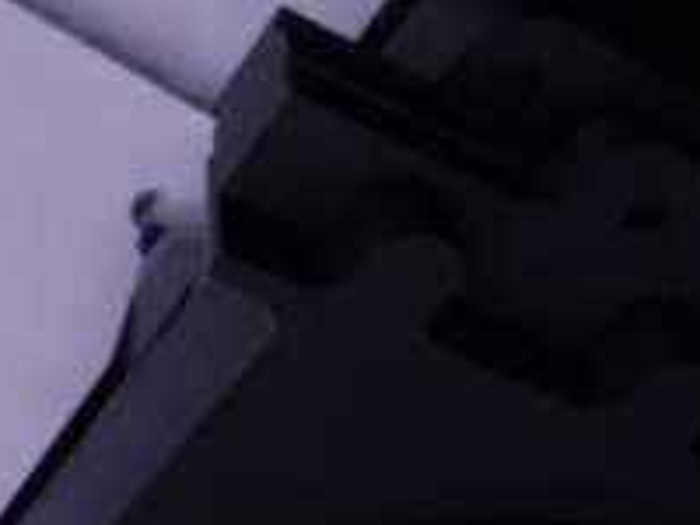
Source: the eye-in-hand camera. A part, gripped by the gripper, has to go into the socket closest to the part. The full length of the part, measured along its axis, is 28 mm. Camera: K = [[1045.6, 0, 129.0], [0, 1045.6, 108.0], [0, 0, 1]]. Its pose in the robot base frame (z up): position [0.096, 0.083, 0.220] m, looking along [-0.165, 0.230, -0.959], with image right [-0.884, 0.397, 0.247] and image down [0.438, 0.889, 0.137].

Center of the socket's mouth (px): (152, 211)
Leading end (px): (155, 242)
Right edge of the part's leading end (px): (174, 240)
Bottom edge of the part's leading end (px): (155, 260)
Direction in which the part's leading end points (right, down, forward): [-0.23, -0.21, 0.95]
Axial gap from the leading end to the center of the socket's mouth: 2 mm
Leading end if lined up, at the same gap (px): (155, 214)
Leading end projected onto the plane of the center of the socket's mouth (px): (152, 238)

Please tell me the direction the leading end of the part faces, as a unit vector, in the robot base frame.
[-0.05, -0.06, -1.00]

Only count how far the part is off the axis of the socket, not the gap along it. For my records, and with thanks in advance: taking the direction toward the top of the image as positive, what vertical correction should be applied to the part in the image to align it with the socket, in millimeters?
+6 mm

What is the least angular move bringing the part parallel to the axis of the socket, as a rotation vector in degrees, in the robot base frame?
[4, -3, 0]

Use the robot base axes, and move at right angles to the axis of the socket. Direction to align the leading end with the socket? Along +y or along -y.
-y

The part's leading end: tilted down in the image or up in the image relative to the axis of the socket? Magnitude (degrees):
Unclear from this view: probably between 52° up and 7° down. A closer look or another angle would help.

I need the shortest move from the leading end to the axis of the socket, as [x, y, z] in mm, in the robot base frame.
[-2.4, -5.3, 0.0]

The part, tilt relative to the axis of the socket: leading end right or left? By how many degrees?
Can't tell exactly from this view: probably between 45° left and 14° right. I'd look again from closer, or from another side.
